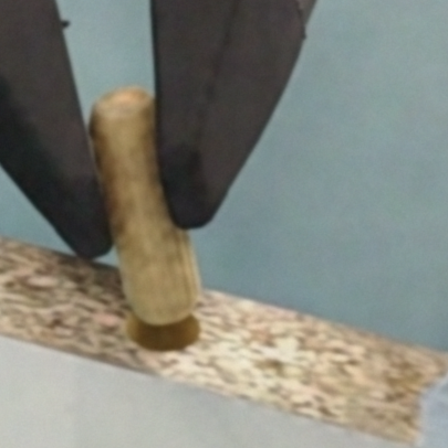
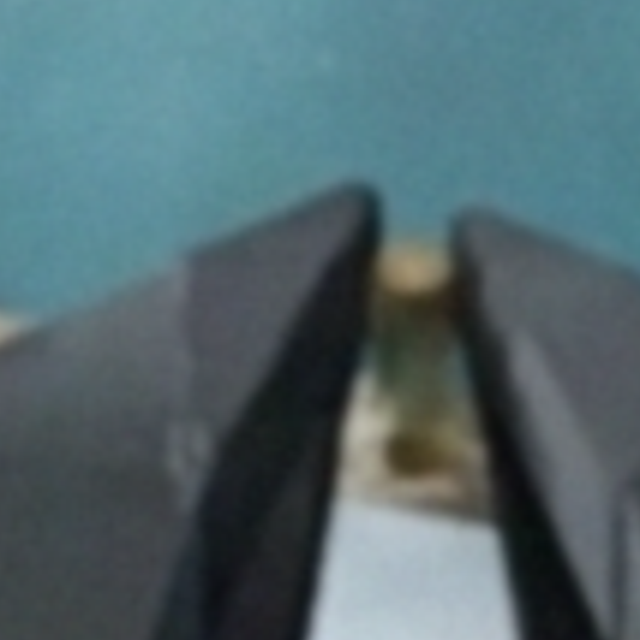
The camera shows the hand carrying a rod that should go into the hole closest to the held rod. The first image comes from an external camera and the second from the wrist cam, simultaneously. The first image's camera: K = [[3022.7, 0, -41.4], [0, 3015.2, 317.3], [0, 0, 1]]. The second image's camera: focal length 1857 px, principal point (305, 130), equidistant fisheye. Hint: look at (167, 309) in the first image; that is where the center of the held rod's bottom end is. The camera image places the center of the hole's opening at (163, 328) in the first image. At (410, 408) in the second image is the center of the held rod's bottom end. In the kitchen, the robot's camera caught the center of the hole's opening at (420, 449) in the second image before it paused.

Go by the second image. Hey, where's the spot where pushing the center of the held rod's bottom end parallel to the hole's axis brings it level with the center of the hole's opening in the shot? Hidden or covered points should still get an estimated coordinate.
(420, 435)
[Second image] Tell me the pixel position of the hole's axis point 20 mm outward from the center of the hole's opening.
(370, 312)
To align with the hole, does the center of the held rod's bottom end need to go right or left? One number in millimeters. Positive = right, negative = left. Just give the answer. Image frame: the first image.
0
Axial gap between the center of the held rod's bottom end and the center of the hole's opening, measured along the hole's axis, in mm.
4 mm
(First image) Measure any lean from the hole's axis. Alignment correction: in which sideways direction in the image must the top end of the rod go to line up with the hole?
Right
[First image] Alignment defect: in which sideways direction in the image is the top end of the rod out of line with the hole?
Left
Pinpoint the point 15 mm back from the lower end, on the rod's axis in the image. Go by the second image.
(413, 324)
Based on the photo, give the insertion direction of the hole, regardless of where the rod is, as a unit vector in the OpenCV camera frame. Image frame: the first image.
[-0.03, 0.75, 0.66]
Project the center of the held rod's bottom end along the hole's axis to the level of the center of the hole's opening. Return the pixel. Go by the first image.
(164, 339)
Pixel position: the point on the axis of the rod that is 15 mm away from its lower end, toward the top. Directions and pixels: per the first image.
(139, 185)
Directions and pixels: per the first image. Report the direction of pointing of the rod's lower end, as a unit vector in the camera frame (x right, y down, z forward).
[0.22, 0.84, 0.50]
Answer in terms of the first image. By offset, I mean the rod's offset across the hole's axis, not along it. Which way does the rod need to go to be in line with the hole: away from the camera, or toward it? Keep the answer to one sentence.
It needs to go away from the camera.
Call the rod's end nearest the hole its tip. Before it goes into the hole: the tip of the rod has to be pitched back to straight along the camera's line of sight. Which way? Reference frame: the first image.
Away from the lens
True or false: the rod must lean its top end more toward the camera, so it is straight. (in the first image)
True
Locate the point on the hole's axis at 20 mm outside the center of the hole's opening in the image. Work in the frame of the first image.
(177, 180)
